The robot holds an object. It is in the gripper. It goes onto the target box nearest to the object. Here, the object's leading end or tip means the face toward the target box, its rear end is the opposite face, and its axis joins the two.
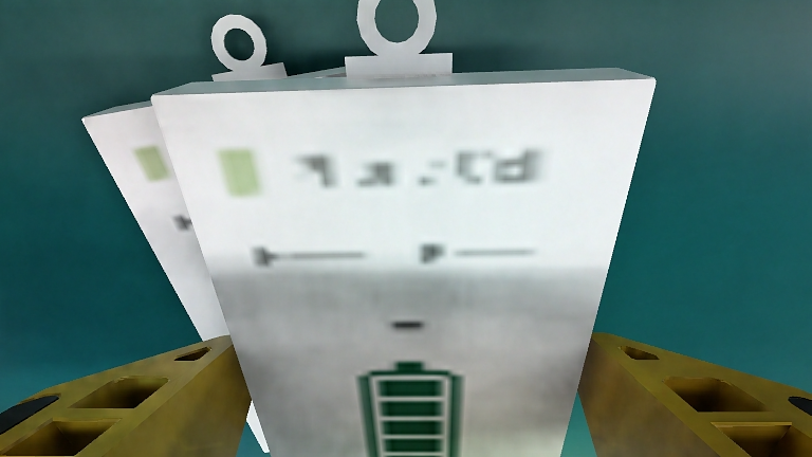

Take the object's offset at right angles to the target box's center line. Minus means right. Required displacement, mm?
27.5 mm
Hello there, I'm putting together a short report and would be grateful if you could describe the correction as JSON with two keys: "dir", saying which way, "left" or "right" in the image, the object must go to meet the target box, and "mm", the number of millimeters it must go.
{"dir": "left", "mm": 27.5}
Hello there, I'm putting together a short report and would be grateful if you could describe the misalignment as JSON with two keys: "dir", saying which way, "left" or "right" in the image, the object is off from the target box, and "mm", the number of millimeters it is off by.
{"dir": "right", "mm": 27.5}
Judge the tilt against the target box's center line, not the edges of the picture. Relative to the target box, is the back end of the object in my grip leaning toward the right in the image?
No
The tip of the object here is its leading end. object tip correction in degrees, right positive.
-3
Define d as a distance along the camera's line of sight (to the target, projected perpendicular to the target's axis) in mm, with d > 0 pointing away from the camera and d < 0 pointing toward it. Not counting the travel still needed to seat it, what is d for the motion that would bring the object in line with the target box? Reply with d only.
8.5
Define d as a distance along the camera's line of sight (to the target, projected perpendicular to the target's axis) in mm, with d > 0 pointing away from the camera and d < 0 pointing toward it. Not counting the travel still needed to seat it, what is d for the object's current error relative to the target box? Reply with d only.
-8.5
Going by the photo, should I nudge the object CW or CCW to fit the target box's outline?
Nudge it 7° CCW.
